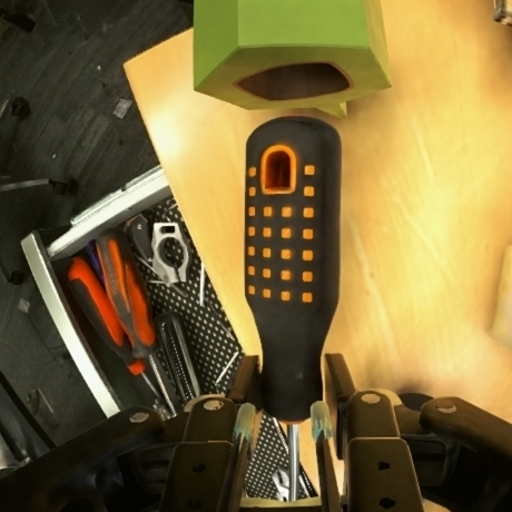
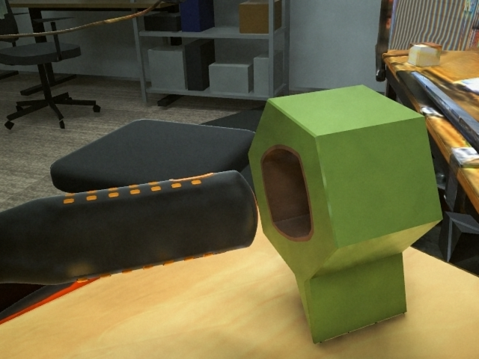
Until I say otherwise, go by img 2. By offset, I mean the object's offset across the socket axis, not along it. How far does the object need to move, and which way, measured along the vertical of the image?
2.1 mm toward the top
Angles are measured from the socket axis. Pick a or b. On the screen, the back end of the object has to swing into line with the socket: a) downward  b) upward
a
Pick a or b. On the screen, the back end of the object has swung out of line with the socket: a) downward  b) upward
b
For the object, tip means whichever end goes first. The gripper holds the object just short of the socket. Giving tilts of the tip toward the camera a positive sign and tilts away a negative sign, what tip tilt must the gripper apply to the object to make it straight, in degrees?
-3°
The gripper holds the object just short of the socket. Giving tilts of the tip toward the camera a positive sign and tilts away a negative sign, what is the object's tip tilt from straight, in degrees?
+3°
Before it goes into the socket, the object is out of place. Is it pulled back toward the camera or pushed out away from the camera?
Pushed out
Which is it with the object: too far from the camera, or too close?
Too far from the camera, 1.6 mm.
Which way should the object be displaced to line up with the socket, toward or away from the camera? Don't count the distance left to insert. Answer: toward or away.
toward
